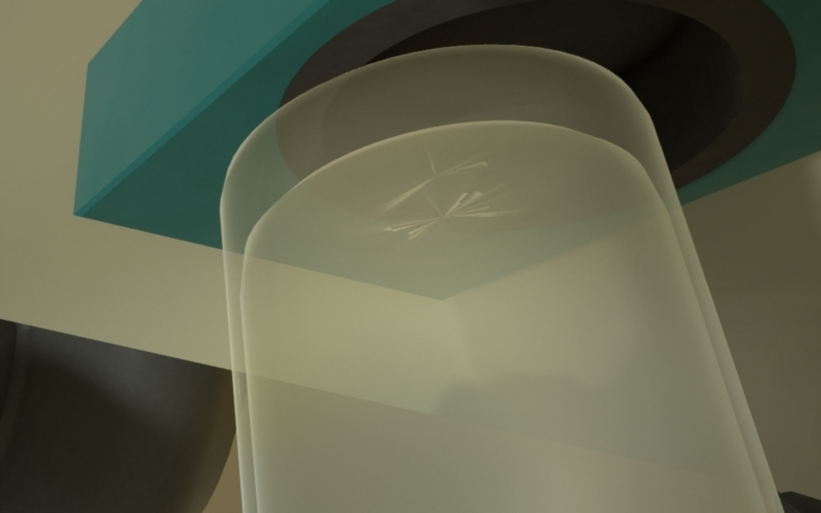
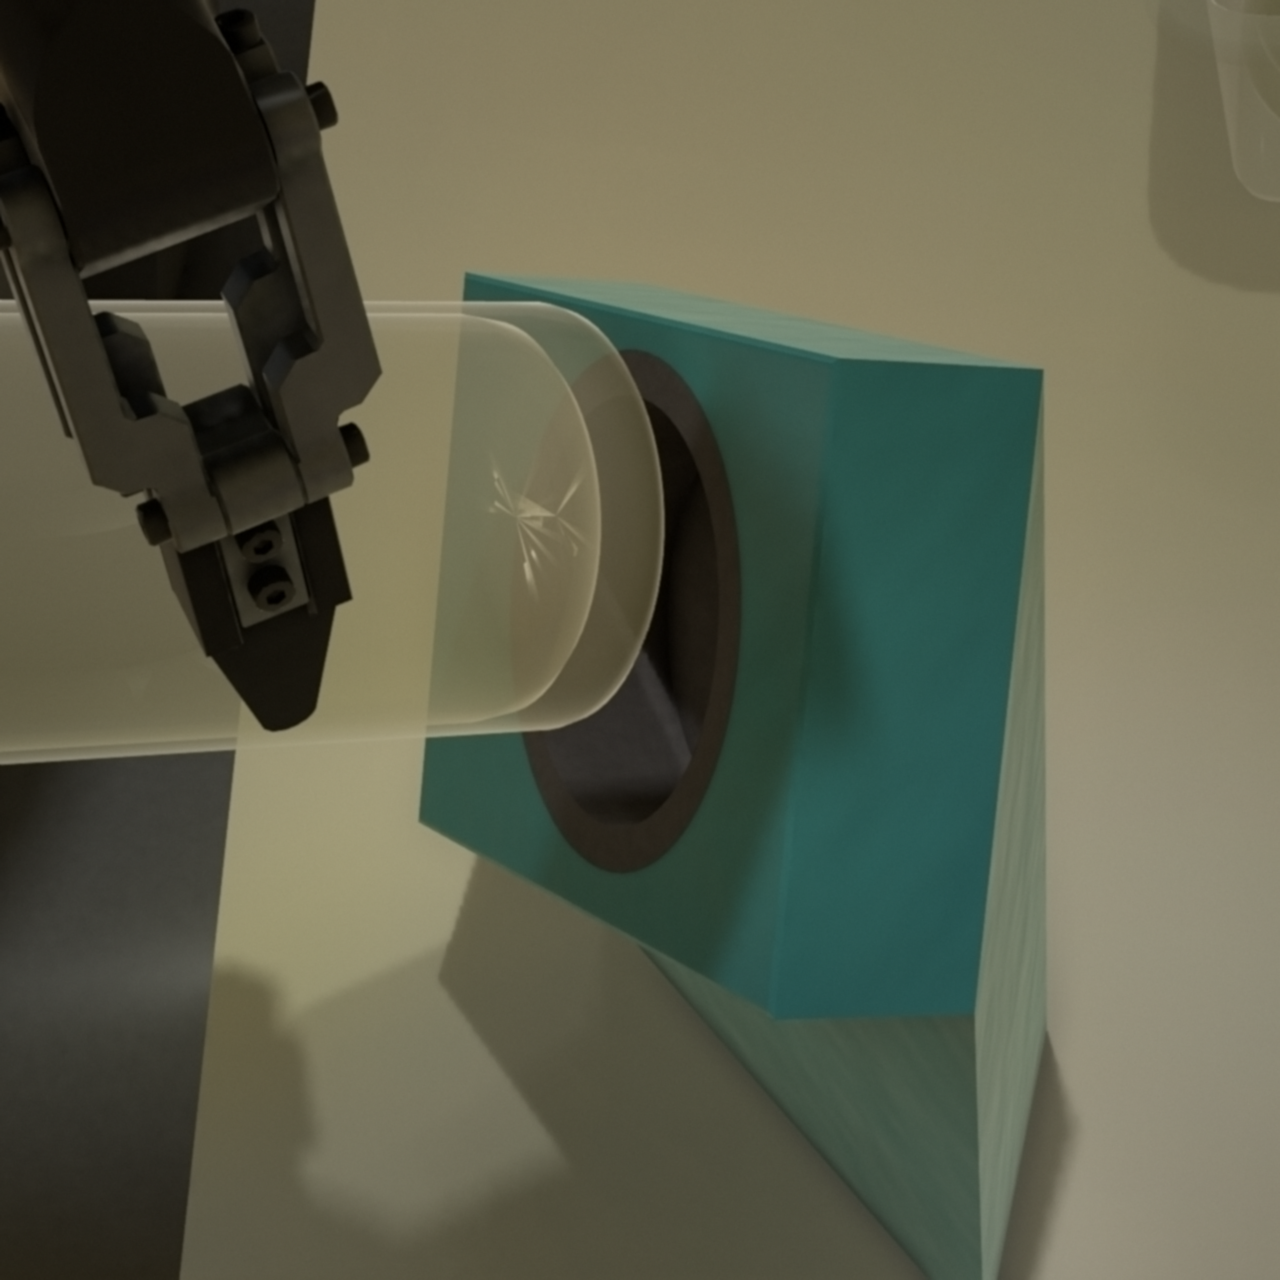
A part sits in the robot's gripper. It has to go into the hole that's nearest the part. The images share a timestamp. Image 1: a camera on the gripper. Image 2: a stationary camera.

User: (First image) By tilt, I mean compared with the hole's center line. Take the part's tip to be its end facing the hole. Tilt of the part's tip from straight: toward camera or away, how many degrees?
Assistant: Away, 2°

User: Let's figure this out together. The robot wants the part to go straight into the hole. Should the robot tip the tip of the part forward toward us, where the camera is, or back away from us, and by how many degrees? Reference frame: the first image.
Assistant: Forward toward us, 2 degrees.

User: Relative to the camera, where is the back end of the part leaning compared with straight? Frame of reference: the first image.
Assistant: Toward the camera

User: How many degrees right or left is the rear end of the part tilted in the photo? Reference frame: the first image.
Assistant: 6° right.

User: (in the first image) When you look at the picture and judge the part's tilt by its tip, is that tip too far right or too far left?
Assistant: The tip is too far left.

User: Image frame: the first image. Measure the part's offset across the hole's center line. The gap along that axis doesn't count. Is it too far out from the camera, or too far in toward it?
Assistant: Too far in toward the camera, 4.3 mm.

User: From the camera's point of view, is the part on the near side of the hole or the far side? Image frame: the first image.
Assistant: The near side.

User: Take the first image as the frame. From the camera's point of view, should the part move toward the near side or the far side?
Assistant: Toward the far side.

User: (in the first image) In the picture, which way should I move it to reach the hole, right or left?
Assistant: right
